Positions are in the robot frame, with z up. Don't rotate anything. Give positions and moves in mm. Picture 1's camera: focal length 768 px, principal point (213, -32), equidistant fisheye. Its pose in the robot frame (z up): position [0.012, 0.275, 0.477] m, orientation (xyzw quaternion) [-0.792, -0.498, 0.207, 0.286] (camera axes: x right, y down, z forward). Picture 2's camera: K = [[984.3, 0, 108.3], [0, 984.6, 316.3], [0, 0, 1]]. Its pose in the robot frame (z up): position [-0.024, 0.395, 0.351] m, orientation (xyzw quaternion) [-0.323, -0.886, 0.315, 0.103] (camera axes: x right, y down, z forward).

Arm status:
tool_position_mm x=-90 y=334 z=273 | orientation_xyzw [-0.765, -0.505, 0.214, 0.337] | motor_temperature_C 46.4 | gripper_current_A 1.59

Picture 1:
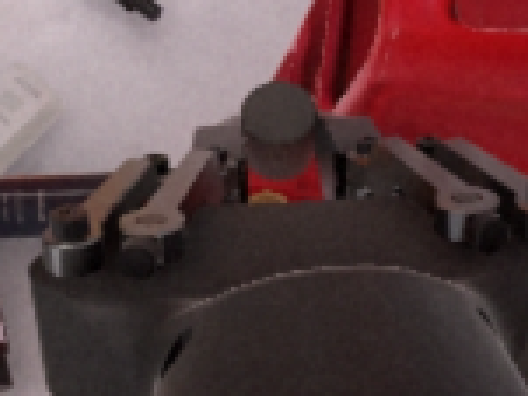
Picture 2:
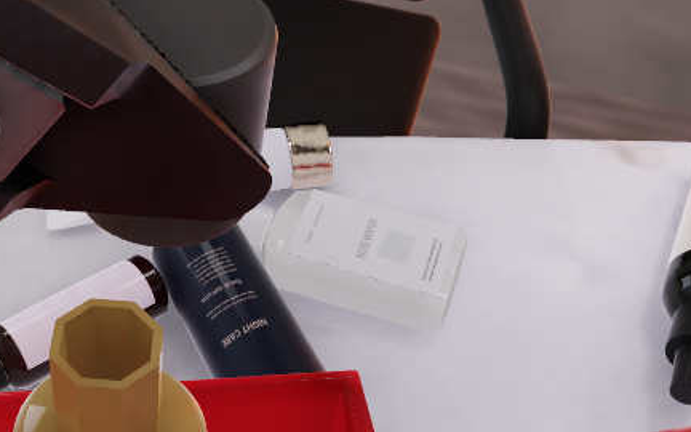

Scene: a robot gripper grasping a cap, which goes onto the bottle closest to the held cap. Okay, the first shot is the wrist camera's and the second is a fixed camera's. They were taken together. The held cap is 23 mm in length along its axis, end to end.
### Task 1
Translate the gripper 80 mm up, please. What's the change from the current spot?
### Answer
x=0 y=0 z=80
